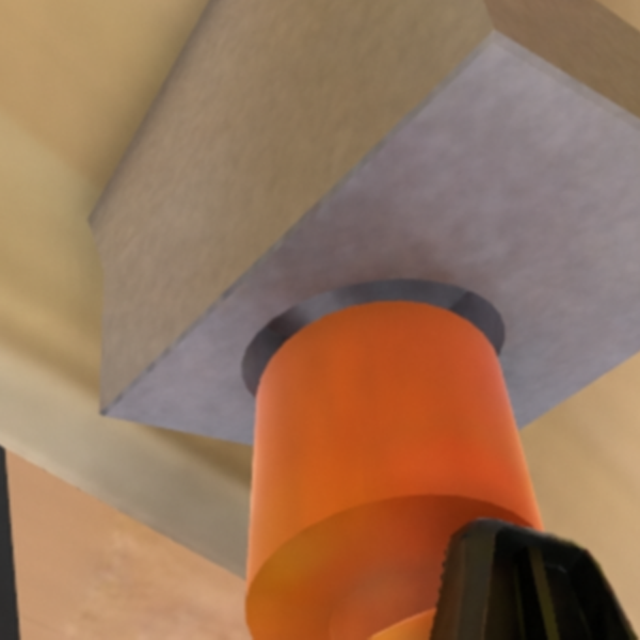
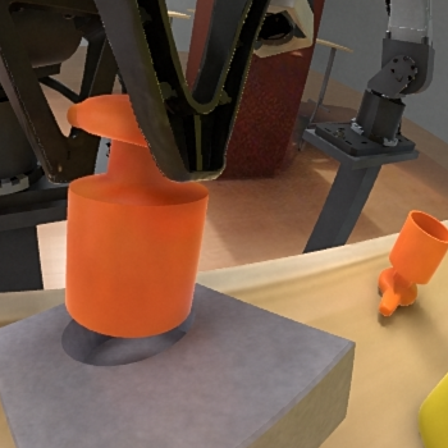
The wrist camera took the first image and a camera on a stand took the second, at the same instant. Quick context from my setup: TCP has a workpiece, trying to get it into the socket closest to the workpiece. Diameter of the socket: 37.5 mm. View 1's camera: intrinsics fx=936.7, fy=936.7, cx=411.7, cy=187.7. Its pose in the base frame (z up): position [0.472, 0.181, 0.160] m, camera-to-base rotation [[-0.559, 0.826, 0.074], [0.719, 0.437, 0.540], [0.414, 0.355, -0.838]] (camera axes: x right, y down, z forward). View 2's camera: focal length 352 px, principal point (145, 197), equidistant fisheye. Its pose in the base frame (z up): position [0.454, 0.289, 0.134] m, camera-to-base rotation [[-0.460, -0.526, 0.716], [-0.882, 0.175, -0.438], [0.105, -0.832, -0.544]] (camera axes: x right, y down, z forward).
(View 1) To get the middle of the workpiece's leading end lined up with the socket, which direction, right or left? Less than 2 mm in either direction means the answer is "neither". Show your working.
Leading end at (380, 395), socket at (376, 357)
Gap along the axis ≈ 7.2 mm
Pushed straight in, it lands at (372, 350)
Its miss has a component of 2.3 px left
Scale that way ≈ 7.15 px/mm
Offset = 2.3 / 7.15 = 0.3 mm
Answer: neither
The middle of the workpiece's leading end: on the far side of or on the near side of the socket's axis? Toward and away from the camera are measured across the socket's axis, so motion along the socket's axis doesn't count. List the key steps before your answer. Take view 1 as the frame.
View 1: leading end at (380, 395), socket at (376, 357)
View 2: leading end at (128, 299), socket at (127, 322)
Let g be the gap along the axis, d the offset away from view 1's camera, and s the offset to the right in view 1
s ≈ -0.3 mm
In view 1 it looks 5.1 mm out along the axis: 0.86 g + 0.51 d = 5.1
In view 2 it looks 2.1 mm across the axis (right is positive): -0.9 d - 0.43 s = 2.1
Solving: g = 7.2 mm, d = -2.2 mm
Answer: near side
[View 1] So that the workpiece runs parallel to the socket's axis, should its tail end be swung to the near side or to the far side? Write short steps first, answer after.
If it were straight, the workpiece would be seen about 62° from end-on
It's seen about 46° from end-on
Its tail end leans 62 - 46 = 16° to the near side, so its leading end points to the far side
Answer: far side
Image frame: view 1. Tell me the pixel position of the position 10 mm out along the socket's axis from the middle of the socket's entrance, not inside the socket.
(387, 421)
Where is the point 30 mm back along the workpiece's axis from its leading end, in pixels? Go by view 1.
(415, 597)
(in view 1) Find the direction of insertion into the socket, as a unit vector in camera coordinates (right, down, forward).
[-0.18, -0.74, 0.64]
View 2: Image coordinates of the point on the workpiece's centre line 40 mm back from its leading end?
(134, 145)
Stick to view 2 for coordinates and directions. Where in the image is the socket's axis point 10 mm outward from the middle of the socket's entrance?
(118, 291)
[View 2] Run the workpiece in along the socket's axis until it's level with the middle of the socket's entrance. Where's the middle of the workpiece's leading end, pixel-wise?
(134, 322)
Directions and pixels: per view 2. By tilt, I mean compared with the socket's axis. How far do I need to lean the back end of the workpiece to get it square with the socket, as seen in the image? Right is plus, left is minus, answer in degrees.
-14°
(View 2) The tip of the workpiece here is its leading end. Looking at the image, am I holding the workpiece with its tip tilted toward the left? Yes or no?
Yes
